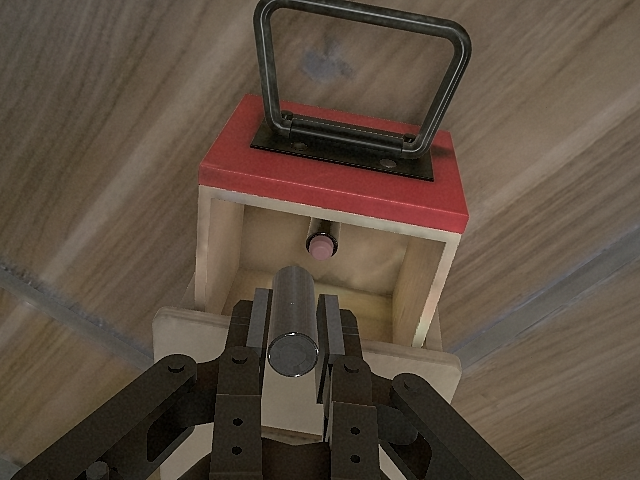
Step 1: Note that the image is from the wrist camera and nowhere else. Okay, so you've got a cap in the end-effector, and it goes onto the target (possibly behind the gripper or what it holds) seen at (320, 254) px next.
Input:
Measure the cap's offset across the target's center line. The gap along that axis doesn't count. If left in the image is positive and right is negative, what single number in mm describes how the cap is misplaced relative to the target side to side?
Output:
+9.6 mm
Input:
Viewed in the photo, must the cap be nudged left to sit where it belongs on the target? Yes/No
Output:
No
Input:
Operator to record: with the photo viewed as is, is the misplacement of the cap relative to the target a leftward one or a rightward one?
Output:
Leftward
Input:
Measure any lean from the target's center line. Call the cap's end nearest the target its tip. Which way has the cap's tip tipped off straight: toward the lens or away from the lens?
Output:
Away from the lens, by 14°.
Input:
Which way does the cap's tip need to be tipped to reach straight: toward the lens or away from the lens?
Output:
Toward the lens, by 14°.
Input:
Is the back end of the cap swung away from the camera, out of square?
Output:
No
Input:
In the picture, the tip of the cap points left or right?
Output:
left
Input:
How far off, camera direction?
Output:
1.2 mm too close to the camera.
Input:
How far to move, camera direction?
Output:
1.2 mm away from the camera.
